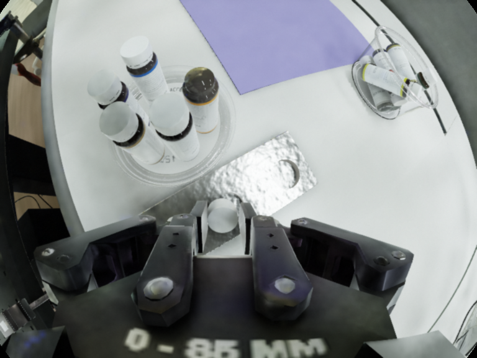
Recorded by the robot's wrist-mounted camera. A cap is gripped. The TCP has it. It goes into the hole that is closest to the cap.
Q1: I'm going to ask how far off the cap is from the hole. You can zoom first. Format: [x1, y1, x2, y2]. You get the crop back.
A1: [170, 150, 270, 250]
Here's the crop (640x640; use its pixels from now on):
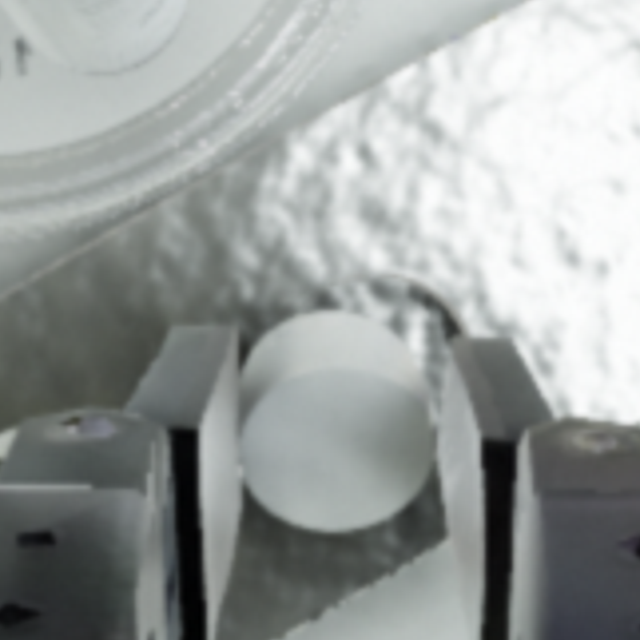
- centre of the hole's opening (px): x=377, y=375
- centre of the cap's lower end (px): x=328, y=389
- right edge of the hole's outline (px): x=479, y=374
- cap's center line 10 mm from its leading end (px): x=335, y=436
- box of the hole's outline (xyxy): [274, 272, 479, 477]
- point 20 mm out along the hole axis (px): x=389, y=378
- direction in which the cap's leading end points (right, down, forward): [-0.14, -0.36, 0.92]
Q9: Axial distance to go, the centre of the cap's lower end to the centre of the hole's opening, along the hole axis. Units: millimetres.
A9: Can't tell exactly from nearly end-on: roughly 9 to 26 mm. A look from the side would settle it.
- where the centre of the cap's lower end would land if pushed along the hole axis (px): x=325, y=386
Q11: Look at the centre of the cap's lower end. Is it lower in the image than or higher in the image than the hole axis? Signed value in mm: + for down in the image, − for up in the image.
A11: +1
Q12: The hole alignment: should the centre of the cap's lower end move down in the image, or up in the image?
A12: up
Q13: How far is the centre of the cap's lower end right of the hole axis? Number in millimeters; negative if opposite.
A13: -6
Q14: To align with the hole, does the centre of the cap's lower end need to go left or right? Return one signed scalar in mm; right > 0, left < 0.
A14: +6
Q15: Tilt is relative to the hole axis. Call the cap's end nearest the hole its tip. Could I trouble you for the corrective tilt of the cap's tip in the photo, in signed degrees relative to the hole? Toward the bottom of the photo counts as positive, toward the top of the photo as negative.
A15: +28°
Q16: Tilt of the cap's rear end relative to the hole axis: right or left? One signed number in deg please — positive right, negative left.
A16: +3
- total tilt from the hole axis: 28°
